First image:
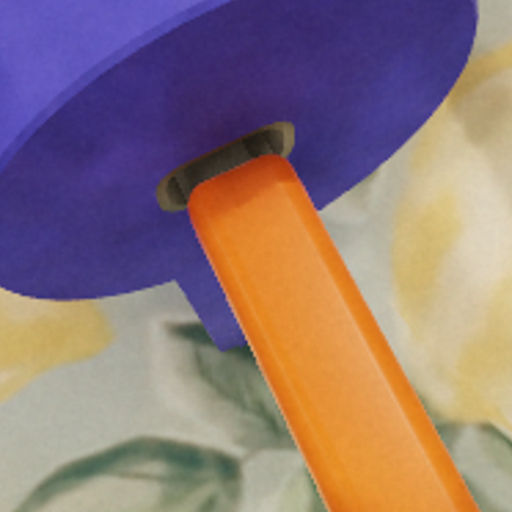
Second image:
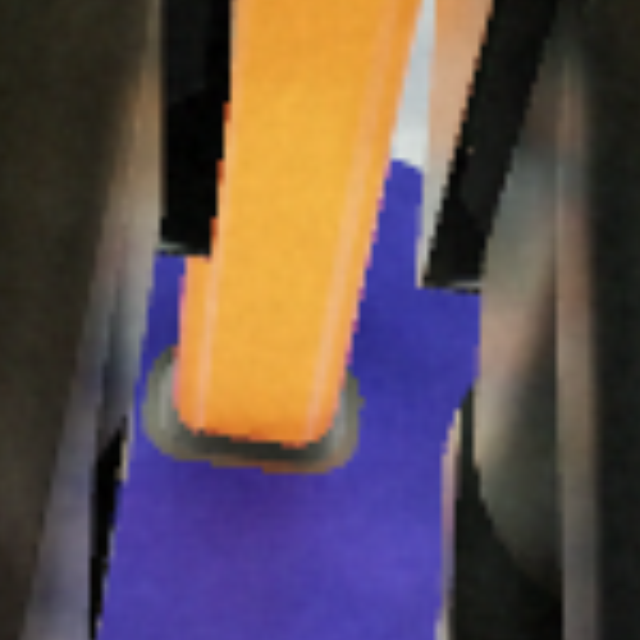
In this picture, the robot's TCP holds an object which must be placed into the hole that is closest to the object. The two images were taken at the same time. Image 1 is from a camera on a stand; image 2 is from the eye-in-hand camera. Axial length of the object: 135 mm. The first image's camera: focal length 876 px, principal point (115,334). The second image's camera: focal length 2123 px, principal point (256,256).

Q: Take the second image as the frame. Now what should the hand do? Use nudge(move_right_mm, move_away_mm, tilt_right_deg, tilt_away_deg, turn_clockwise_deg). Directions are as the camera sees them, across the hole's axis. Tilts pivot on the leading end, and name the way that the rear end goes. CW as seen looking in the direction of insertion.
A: nudge(-0.1, 1.5, -1, 5, 0)

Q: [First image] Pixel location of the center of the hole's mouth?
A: (225,168)

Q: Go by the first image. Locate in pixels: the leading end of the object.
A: (231,177)

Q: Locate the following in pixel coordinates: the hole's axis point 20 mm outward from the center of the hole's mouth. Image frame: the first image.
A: (313,342)

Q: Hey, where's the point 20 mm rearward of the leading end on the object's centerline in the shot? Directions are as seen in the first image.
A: (320,352)

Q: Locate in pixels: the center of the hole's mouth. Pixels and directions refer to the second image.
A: (253,405)

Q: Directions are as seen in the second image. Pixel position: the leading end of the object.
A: (253,408)

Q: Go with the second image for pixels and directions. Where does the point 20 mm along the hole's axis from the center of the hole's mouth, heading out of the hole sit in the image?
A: (277,220)

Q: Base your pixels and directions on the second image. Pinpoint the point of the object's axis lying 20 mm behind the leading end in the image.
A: (278,241)

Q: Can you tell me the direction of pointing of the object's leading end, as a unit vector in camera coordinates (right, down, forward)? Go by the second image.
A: [-0.08, 0.57, 0.82]

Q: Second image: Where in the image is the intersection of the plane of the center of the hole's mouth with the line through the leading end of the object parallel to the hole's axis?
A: (251,423)

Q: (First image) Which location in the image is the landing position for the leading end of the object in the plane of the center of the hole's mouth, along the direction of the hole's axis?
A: (224,162)

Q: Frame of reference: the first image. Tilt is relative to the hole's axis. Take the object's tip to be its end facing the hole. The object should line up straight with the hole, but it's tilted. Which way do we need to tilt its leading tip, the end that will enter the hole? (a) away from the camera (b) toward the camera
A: b

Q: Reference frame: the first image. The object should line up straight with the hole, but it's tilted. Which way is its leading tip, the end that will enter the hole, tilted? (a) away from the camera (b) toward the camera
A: a
